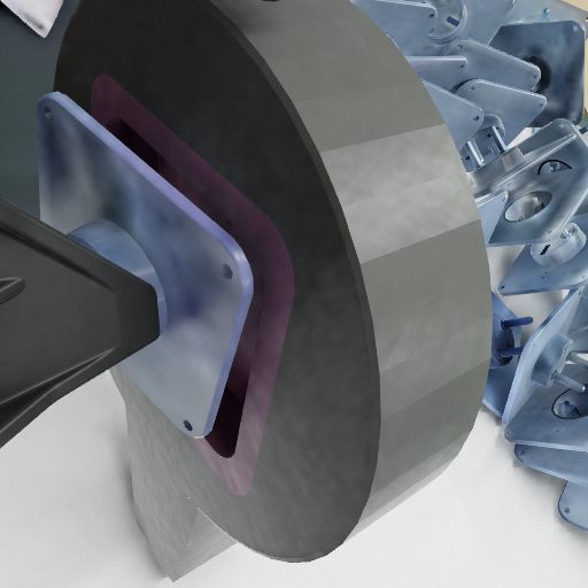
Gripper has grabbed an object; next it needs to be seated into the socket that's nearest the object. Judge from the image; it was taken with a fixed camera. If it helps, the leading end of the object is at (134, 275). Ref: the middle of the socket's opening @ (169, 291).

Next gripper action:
Tilt the object's rear end 9° toward the top of the picture and 6° away from the viewer, pivoting on its leading end. Roll it 8° anticlockwise, as seen from its rear end. Move the object 6.1 mm toward the bottom of the picture and 6.6 mm away from the viewer. Then guide it straight in.
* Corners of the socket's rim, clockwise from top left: (104, 102), (271, 260), (231, 472), (107, 310)
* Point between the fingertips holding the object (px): (111, 287)
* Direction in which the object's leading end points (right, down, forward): [0.65, -0.43, 0.62]
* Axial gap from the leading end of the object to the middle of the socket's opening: 9.8 mm
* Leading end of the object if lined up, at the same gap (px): (133, 303)
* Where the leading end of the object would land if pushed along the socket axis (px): (172, 263)
